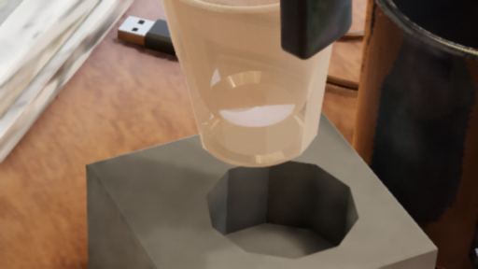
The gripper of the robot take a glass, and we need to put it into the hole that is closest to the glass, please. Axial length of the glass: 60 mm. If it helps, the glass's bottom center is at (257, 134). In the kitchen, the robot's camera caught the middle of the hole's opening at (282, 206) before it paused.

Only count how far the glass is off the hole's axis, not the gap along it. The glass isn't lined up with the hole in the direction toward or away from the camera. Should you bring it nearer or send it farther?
Farther
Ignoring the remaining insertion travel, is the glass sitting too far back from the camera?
No.
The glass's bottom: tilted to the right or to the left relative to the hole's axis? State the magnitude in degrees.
5 deg right
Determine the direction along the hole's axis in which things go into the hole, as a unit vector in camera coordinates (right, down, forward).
[-0.04, 0.78, 0.62]
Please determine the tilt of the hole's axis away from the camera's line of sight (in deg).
49
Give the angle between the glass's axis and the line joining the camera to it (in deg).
55
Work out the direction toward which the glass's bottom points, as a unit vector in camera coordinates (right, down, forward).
[0.04, 0.81, 0.58]
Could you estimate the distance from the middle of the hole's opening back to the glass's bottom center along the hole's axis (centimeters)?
2.87
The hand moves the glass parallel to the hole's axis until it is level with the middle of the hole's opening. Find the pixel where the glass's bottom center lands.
(253, 206)
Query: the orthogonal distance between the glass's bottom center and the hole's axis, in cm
0.90
